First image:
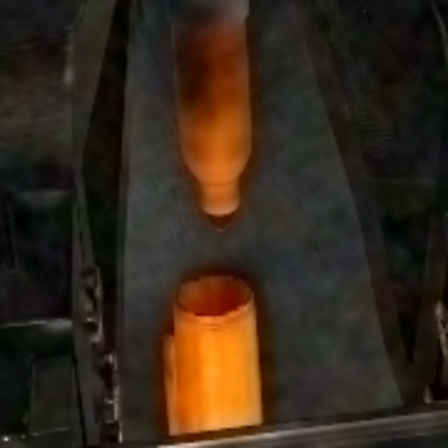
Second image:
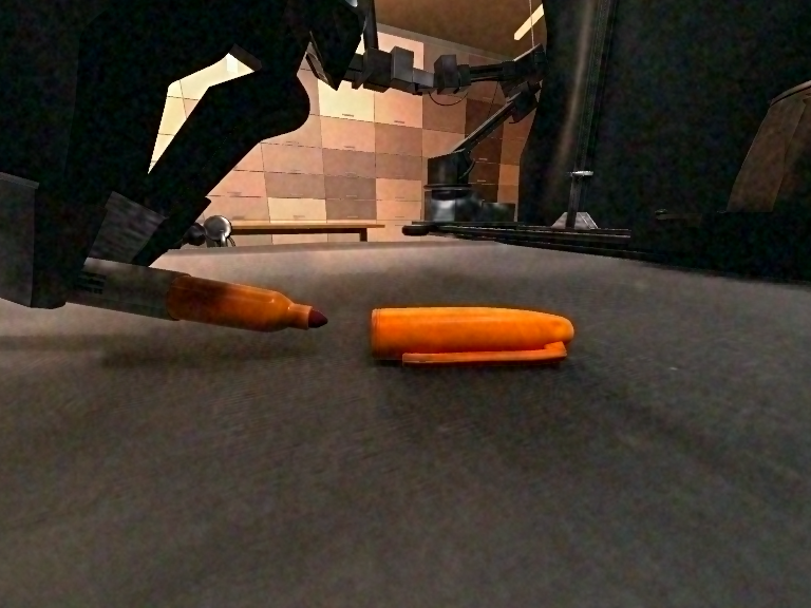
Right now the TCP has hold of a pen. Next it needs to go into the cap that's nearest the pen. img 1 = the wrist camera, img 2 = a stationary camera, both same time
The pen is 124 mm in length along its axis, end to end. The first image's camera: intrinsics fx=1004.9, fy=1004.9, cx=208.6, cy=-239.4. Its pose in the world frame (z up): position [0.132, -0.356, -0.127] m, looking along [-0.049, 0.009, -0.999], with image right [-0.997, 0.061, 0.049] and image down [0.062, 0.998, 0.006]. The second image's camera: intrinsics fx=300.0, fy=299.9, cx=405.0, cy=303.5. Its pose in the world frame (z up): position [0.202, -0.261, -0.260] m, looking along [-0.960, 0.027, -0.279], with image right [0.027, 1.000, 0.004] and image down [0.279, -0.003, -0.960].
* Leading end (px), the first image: [221, 229]
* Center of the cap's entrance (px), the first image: [213, 295]
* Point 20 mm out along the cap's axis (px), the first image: [205, 172]
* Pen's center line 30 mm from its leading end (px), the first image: [210, 55]
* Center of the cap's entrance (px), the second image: [373, 334]
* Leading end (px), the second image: [328, 321]
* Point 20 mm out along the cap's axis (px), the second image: [296, 335]
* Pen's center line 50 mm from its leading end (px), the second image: [127, 288]
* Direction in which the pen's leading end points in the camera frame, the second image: [0.98, 0.17, 0.09]
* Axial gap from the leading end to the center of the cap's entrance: 12.0 mm
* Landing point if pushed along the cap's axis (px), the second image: [373, 320]
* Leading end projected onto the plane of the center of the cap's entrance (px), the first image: [226, 304]
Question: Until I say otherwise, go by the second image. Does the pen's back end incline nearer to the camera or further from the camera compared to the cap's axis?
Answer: Nearer
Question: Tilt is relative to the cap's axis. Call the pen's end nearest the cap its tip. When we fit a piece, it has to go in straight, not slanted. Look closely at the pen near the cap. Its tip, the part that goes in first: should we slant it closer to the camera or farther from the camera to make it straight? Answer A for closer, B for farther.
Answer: A
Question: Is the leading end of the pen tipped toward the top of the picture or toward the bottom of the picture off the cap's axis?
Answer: Down
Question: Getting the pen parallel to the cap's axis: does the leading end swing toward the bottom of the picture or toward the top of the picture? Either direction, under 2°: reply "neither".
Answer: Up
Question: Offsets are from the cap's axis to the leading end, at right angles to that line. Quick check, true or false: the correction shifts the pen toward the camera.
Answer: True
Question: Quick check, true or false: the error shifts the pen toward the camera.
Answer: False
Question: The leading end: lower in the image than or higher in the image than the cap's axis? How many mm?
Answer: Higher, 3.5 mm
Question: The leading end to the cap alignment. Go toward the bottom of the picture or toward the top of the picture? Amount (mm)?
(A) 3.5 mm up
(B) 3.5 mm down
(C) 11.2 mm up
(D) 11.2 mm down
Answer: B
